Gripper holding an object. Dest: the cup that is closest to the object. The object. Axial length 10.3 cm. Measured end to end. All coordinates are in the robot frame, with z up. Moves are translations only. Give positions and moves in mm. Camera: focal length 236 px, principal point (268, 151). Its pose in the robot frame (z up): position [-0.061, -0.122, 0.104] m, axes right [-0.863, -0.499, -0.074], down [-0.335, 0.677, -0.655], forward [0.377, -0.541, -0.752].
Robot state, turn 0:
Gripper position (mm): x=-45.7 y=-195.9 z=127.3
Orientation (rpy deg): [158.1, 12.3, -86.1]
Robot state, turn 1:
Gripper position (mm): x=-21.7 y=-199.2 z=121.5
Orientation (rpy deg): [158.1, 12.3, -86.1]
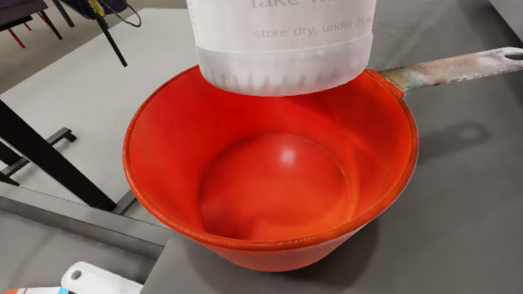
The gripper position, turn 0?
x=-45.7 y=-195.9 z=127.3
